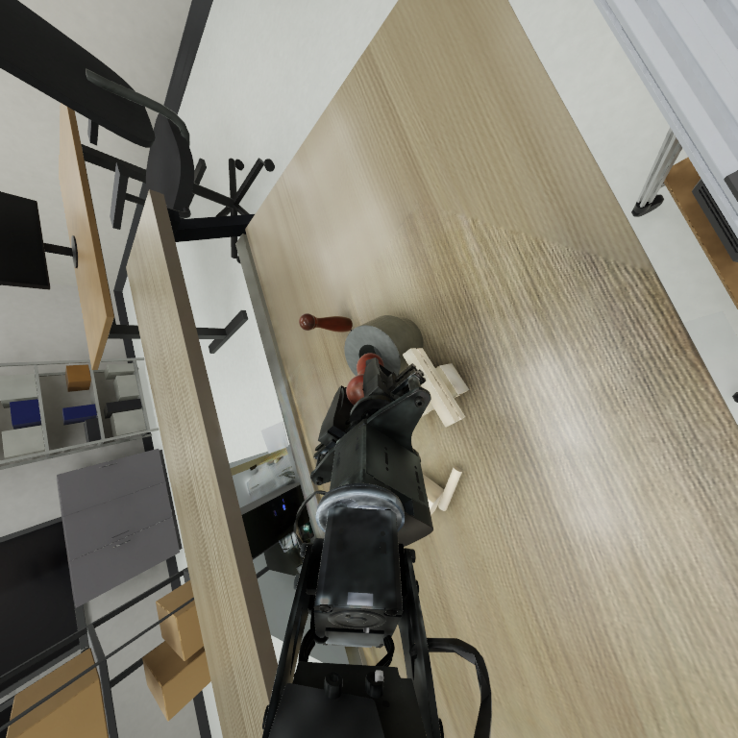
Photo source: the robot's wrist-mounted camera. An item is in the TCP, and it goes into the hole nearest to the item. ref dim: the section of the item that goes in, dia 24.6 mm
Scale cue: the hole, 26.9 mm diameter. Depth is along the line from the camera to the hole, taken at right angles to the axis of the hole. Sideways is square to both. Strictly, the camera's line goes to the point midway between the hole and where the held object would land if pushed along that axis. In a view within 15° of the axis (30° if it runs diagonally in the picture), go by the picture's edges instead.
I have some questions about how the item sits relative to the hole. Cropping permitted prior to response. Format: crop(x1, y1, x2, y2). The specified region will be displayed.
crop(290, 310, 430, 450)
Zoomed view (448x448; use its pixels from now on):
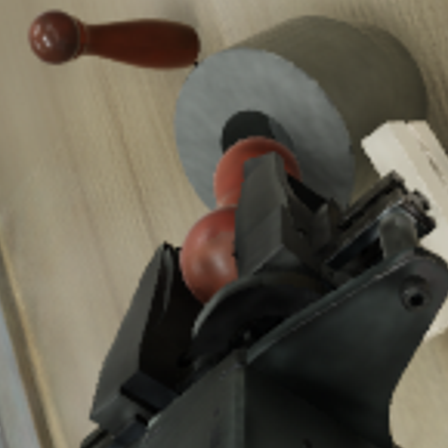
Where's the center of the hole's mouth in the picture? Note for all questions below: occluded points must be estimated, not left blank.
[258, 153]
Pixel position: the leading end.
[260, 171]
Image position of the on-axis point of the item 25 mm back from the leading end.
[250, 214]
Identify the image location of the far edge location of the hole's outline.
[230, 172]
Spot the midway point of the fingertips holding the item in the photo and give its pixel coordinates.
[238, 227]
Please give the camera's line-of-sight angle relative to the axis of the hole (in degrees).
40.9 degrees
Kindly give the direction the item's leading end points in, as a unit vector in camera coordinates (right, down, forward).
[0.12, -0.46, 0.88]
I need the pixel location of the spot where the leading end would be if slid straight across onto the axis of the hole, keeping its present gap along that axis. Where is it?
[245, 162]
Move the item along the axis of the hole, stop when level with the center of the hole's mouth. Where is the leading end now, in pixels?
[273, 162]
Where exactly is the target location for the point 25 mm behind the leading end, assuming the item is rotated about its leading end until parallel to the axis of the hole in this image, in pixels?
[209, 207]
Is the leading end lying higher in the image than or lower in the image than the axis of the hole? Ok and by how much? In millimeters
lower, 4.8 mm
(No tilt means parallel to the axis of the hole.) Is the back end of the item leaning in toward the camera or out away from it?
toward
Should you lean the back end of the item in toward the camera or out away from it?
away
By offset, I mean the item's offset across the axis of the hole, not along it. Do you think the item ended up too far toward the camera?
Yes
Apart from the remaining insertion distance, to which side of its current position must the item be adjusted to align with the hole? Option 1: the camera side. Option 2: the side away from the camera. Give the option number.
2
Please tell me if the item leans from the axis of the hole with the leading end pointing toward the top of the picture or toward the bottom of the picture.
up
